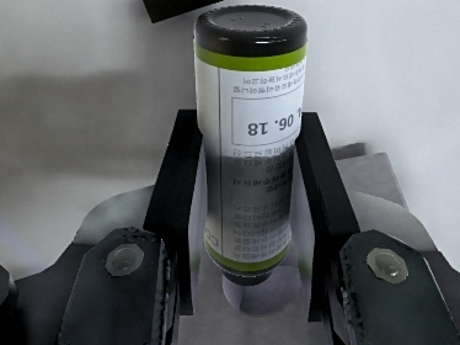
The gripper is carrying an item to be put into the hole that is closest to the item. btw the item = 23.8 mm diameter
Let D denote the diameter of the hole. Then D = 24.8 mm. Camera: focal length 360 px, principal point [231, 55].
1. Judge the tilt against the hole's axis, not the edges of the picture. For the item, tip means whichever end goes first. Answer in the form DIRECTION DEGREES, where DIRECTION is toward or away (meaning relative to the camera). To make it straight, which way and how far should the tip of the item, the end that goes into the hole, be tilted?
toward 7
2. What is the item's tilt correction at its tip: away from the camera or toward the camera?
The tip needs 7° toward the camera.
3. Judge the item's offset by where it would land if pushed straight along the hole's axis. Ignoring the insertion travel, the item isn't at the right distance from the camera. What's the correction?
Bring it closer to the camera.
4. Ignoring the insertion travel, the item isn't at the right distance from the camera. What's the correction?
Bring it closer to the camera.
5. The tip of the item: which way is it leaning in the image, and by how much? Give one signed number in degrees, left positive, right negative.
18°
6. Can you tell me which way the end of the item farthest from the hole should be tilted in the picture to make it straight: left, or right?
Left
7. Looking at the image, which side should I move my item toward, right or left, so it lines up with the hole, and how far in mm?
Right, 3 mm
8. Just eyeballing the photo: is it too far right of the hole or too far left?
It's too far left.
